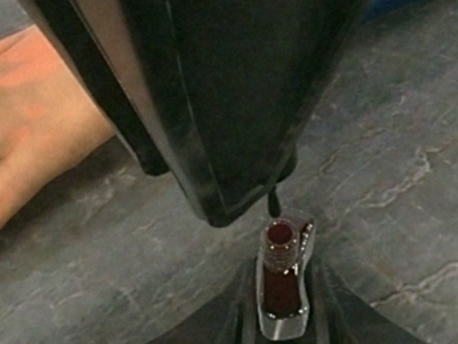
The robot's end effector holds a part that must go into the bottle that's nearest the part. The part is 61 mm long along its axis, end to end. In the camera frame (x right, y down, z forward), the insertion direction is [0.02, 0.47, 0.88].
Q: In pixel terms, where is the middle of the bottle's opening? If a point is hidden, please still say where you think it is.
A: (280, 233)
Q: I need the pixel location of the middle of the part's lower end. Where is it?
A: (275, 213)
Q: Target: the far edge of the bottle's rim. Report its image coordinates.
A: (279, 223)
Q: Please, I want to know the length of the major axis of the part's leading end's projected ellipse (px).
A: 14
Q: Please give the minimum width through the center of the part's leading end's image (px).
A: 12
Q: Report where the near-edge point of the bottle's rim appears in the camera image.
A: (280, 244)
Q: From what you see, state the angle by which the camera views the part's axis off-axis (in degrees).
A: 31
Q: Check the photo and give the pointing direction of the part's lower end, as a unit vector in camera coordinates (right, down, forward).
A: [0.09, 0.41, 0.91]
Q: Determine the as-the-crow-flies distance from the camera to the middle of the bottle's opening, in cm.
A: 12.2 cm
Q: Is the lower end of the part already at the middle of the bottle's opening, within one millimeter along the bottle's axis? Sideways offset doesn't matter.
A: No
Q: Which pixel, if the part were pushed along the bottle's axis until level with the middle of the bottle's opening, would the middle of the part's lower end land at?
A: (276, 230)
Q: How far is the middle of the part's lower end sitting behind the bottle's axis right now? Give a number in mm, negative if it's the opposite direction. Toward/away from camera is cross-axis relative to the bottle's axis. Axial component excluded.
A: 1.2
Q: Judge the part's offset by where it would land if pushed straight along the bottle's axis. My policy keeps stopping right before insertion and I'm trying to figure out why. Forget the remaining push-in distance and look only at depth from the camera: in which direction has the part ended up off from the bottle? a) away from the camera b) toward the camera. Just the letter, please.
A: a
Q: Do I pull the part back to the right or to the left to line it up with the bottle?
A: right
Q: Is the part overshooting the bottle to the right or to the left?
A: left
